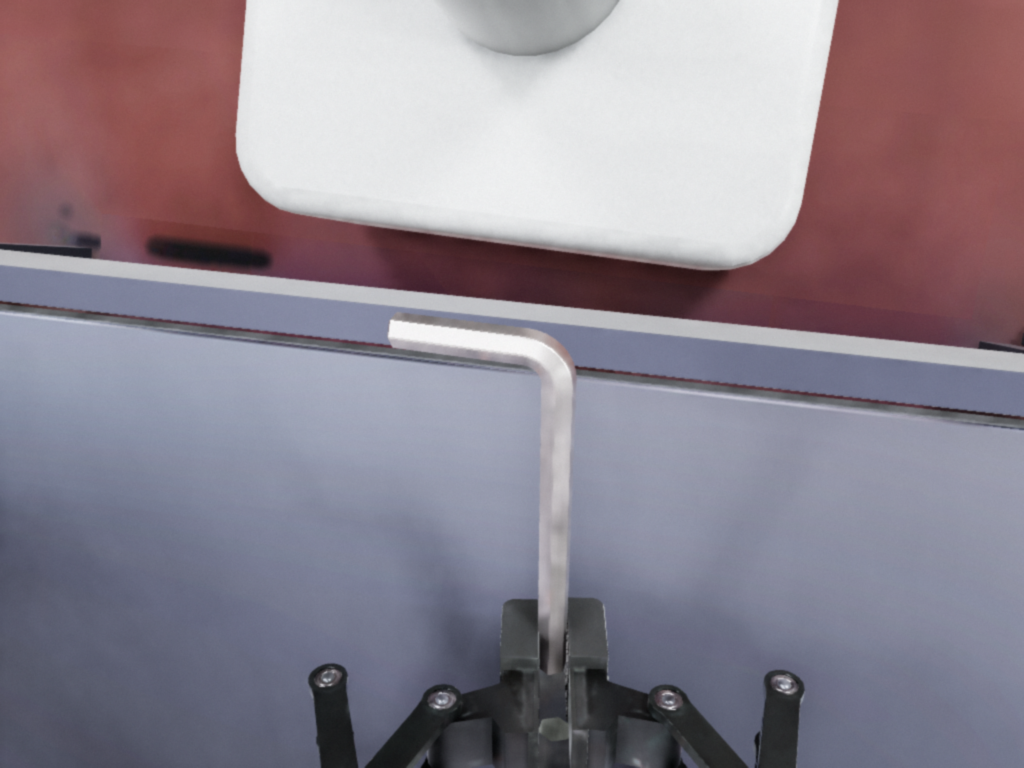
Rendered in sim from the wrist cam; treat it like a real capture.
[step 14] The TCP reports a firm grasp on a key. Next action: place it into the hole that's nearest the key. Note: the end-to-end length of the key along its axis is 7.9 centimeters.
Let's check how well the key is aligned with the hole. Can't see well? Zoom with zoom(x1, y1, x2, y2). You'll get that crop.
zoom(420, 518, 670, 768)
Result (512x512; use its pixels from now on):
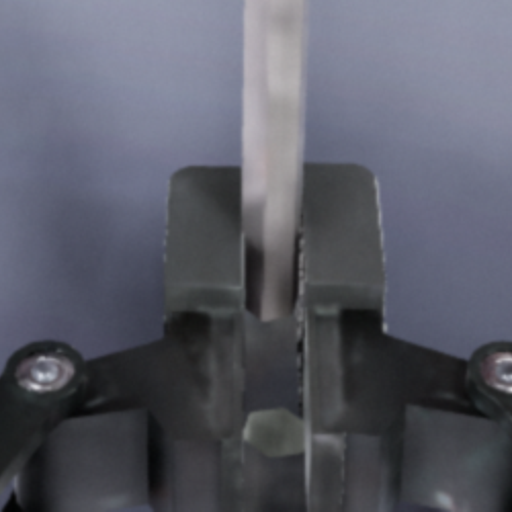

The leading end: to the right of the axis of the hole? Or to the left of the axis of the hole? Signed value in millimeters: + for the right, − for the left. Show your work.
Leading end at (269, 300), hole at (276, 432)
Gap along the axis ≈ 12.7 mm
Pushed straight in, it lands at (259, 398)
Its miss has a component of 21.1 px to the left
Scale that way ≈ 9.61 px/mm
Offset = 21.1 / 9.61 = 2.2 mm
=> -2.2

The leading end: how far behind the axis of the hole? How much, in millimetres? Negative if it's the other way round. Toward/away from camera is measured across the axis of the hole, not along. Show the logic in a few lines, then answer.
Leading end at (269, 300), hole at (276, 432)
Gap along the axis ≈ 12.7 mm
Pushed straight in, it lands at (259, 398)
Its miss has a component of 31.2 px away from the viewer
Scale that way ≈ 6.87 px/mm
Offset = 31.2 / 6.87 = 4.5 mm
=> +4.5

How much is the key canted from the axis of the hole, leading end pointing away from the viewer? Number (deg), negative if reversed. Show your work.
Leading end at (269, 300)
30 mm back along its center line: (275, 85)
If it were straight, that would be at (295, 47)
The difference has a component of 34.2 px toward the viewer
At about 5.54 px/mm, that's 34.2 / 5.54 = 6.2 mm
Its tail end leans asin(6.2 / 30) = 12° that way, so its leading end points away from the viewer
=> +12

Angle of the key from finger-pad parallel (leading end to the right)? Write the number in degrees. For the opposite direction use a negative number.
0

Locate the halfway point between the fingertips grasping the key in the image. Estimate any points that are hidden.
(269, 224)

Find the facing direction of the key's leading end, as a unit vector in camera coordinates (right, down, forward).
[0.01, 0.85, 0.53]

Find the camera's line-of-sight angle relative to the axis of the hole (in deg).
48°
